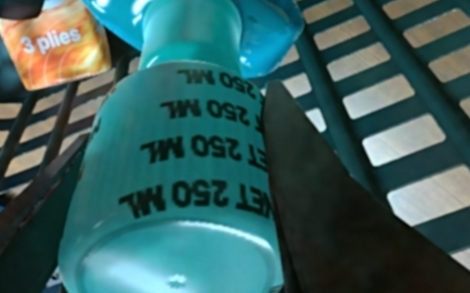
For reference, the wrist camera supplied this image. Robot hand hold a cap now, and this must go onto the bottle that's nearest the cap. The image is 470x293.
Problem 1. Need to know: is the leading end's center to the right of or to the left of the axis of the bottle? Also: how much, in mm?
left, 0.2 mm
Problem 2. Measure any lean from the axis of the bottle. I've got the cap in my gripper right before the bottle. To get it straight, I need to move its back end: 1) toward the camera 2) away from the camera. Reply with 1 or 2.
1
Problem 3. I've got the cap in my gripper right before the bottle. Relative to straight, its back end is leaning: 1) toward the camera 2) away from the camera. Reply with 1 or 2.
2
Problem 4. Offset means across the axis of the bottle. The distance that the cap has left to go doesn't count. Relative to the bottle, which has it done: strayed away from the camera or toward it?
toward
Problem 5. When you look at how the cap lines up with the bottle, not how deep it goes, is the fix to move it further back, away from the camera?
Yes
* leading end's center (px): (187, 127)
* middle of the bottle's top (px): (190, 90)
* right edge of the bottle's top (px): (243, 92)
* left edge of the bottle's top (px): (135, 89)
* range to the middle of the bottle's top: 9.7 cm
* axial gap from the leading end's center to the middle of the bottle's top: 15.1 mm
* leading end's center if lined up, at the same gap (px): (187, 138)
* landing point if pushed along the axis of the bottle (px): (189, 81)
